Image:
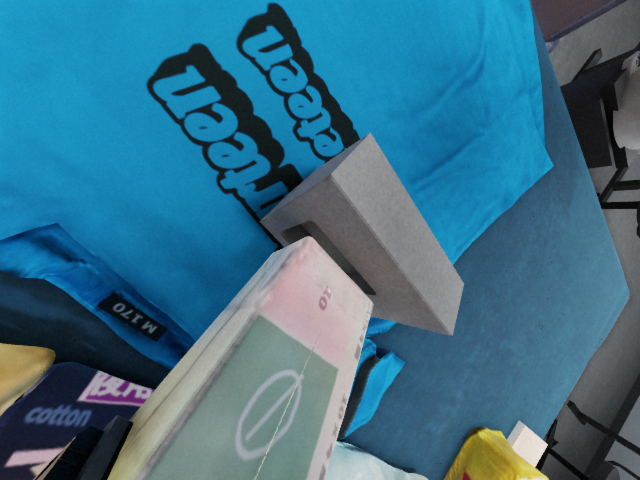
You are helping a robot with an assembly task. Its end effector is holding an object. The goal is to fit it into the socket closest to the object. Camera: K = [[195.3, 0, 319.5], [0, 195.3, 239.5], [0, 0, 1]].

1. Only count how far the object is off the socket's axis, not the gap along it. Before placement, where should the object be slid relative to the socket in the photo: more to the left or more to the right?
It should be slid more to the left.
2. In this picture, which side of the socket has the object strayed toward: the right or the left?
It has strayed toward the right.
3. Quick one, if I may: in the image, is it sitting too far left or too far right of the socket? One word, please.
right
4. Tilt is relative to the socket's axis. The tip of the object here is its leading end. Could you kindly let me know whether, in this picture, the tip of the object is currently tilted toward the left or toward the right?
The tip is tilted toward the left.
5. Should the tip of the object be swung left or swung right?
It should be swung right.
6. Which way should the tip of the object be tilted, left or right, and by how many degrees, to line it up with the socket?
Right, 5 degrees
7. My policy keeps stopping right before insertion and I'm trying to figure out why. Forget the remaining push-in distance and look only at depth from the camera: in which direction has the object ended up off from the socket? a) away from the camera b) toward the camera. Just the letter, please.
a
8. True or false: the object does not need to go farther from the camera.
True
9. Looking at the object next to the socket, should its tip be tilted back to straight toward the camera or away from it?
Its tip should be tilted back toward the camera.
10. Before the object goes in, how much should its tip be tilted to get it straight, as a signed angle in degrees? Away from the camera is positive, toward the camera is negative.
-12°
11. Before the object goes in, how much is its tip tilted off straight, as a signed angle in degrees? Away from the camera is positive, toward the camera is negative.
+12°
